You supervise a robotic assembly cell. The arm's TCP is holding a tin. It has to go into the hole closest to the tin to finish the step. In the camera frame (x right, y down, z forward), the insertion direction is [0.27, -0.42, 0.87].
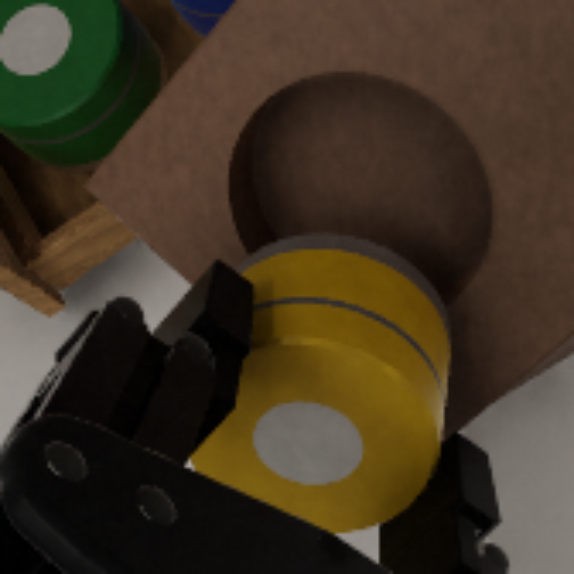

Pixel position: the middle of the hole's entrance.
(357, 204)

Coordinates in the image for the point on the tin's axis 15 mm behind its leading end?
(319, 390)

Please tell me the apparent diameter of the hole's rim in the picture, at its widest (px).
275 px

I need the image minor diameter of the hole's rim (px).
242 px

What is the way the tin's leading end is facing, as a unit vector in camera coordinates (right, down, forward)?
[0.12, -0.57, 0.81]

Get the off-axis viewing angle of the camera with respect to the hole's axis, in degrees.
28 deg

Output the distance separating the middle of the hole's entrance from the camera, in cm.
22.3 cm

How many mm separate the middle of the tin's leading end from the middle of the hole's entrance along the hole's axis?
8.3 mm

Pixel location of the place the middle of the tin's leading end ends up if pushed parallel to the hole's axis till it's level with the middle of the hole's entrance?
(347, 307)

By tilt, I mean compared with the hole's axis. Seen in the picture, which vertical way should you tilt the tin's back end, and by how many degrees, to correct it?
Up, 9°

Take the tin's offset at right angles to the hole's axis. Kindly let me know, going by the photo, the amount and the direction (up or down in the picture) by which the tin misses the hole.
Down, 18.6 mm

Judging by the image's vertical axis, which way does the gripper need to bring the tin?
Up

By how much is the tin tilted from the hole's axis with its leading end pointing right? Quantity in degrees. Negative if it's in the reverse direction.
-9

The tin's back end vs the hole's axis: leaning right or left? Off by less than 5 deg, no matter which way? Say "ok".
right
